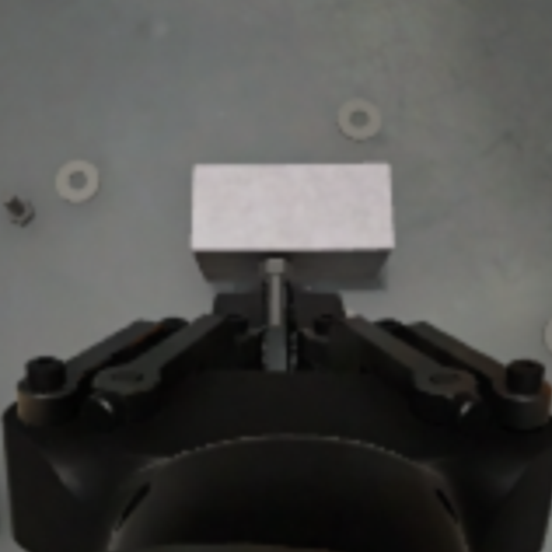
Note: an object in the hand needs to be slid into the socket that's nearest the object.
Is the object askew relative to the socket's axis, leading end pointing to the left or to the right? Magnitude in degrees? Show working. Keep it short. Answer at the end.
Leading end at [275, 263]
10 mm back along its center line: [275, 295]
If it were straight, that would be at [275, 295]
The difference has a component of 0.1 px to the left
At about 3.4 px/mm, that's 0.1 / 3.4 = 0.0 mm
Its tail end leans asin(0.0 / 10) = 0° that way
Answer: 0°
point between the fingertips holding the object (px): [275, 289]
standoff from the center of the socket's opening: 1.2 mm
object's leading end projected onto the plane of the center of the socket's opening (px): [275, 259]
